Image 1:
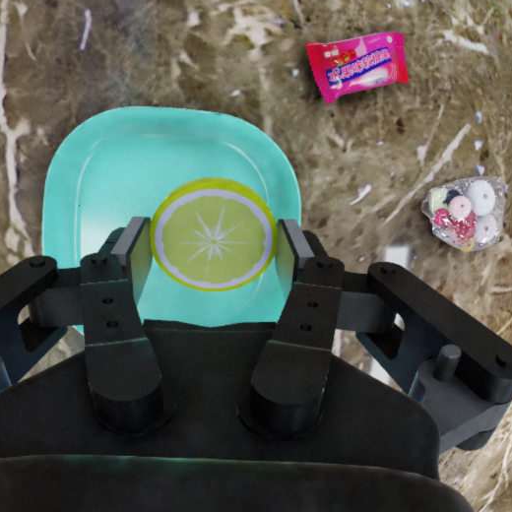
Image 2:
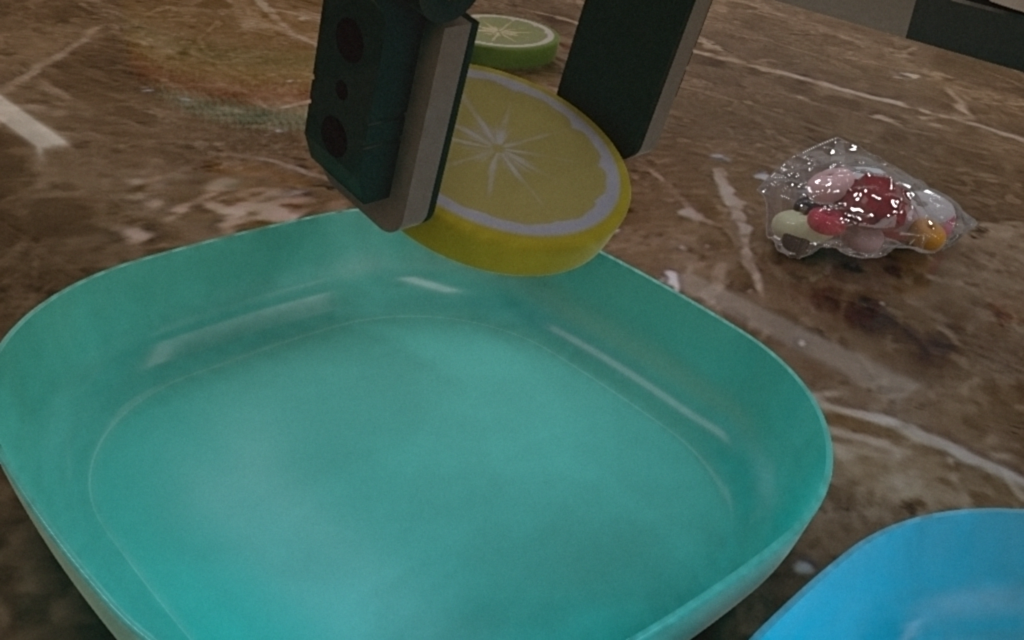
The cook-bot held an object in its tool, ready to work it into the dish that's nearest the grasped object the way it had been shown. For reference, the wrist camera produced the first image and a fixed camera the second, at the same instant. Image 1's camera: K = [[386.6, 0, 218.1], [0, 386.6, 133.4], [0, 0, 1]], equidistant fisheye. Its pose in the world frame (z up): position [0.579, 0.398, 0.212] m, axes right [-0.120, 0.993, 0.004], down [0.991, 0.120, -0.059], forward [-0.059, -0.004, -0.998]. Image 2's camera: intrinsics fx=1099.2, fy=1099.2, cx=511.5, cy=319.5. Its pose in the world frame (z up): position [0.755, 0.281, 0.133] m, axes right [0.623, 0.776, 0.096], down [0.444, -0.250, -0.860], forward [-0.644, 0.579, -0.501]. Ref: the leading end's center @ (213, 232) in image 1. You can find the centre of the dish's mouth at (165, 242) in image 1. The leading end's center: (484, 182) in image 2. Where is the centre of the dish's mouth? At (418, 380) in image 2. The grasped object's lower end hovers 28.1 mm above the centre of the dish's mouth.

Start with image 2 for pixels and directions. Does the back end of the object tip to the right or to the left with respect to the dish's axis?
Right
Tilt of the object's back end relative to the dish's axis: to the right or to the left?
Right
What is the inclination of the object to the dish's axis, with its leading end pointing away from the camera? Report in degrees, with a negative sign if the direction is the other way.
14
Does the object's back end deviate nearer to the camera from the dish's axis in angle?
Yes
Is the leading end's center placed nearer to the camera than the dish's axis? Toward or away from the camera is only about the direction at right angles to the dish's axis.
No
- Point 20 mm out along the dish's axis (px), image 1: (159, 252)
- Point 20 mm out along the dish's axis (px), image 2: (424, 281)
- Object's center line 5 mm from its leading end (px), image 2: (493, 161)
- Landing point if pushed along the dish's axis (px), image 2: (473, 313)
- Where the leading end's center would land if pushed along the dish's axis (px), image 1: (214, 221)
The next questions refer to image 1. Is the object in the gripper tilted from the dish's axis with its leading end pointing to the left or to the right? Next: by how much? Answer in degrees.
Right, 1°
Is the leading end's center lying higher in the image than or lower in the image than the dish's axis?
Higher
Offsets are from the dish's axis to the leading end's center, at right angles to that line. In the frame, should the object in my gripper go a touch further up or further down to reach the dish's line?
down
